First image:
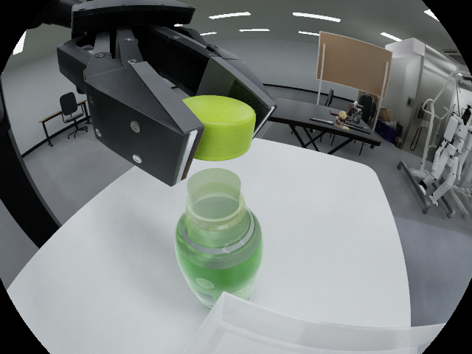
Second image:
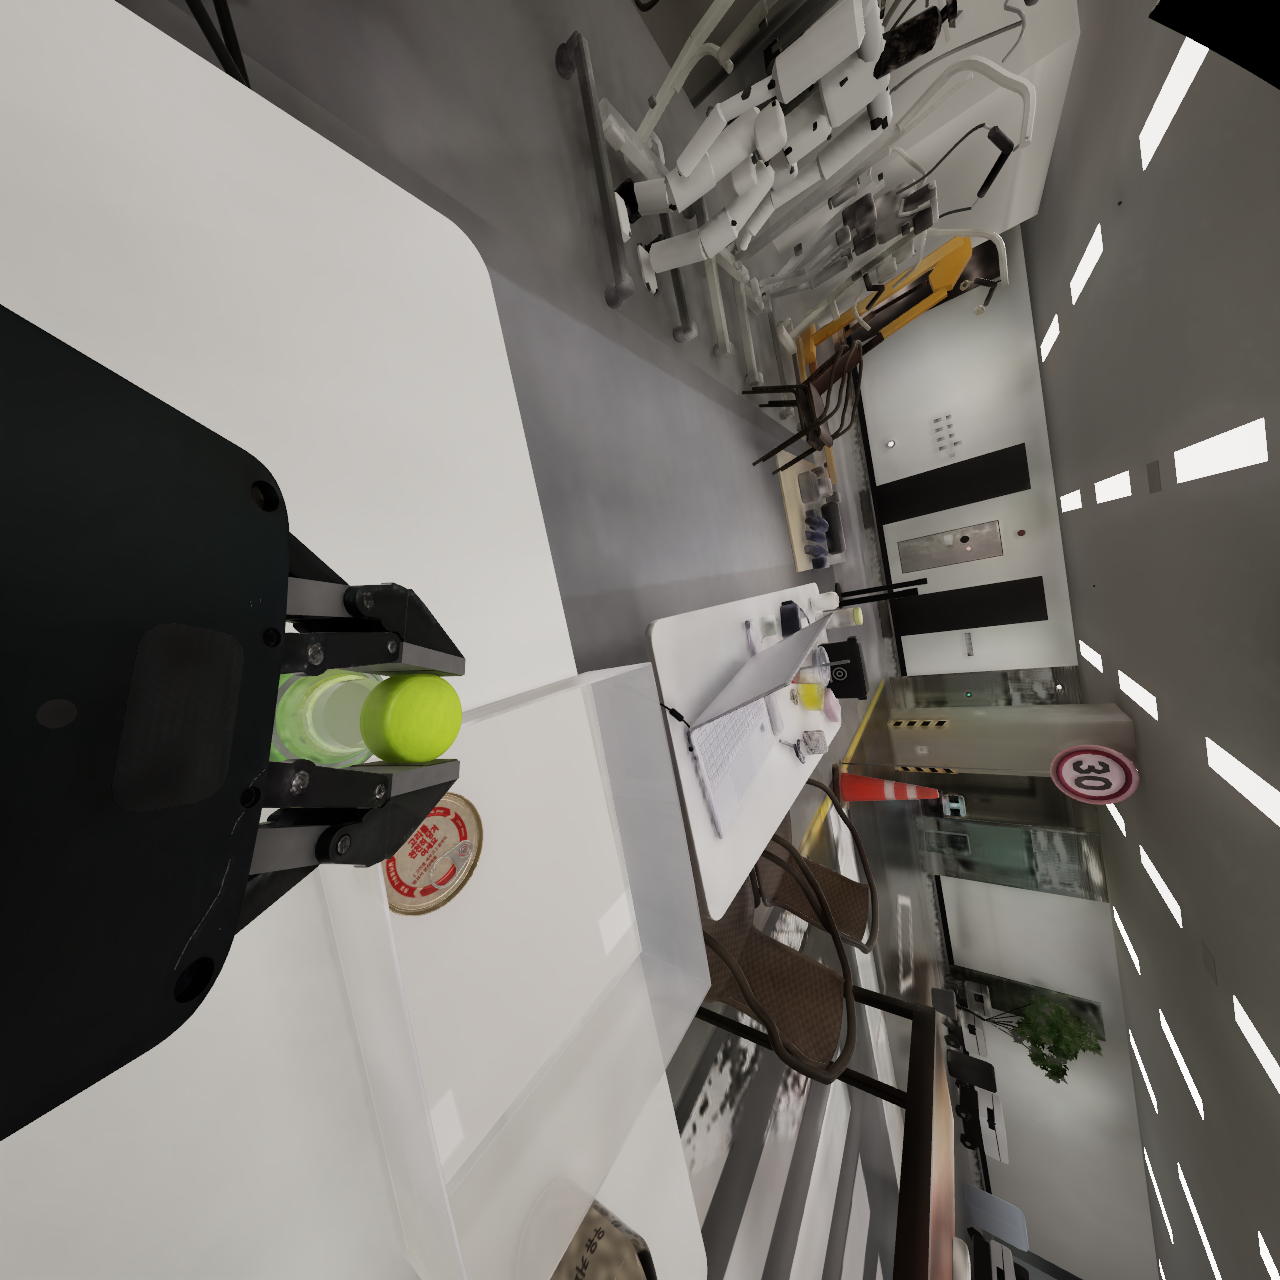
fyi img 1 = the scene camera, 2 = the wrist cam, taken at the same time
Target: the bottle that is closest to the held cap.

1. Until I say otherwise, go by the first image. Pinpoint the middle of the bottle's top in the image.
(213, 182)

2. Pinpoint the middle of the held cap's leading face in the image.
(211, 136)

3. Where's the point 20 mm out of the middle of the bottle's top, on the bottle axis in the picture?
(211, 143)

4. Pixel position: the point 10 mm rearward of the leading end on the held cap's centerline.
(213, 112)

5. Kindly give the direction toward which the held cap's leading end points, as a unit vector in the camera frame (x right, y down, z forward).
[-0.13, 0.73, 0.67]

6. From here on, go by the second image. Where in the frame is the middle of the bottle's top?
(363, 712)

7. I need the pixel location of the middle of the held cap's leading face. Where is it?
(404, 717)

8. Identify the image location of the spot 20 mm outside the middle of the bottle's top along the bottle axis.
(388, 711)

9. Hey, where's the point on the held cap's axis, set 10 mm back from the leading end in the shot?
(423, 717)

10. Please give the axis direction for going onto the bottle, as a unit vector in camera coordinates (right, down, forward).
[-0.80, 0.12, 0.58]

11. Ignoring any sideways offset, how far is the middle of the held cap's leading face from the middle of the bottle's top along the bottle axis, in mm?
24.7 mm

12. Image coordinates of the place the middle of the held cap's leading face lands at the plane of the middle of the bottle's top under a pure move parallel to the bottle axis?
(372, 719)

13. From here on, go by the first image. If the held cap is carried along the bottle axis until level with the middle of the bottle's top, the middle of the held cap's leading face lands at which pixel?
(214, 188)

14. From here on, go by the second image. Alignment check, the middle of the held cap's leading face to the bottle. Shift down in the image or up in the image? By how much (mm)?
2.4 mm up

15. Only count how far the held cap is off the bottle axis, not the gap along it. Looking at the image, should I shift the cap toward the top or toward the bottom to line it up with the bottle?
Shift it toward the top of the image.

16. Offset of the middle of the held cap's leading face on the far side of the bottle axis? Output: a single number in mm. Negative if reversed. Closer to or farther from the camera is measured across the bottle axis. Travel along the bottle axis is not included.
3.1

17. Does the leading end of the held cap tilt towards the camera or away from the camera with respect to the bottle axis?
towards

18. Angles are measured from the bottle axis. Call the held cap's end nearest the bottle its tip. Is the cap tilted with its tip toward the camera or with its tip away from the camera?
It's tilted 9° with its tip toward the camera.

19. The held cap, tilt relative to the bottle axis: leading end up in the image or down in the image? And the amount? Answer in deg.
1° up
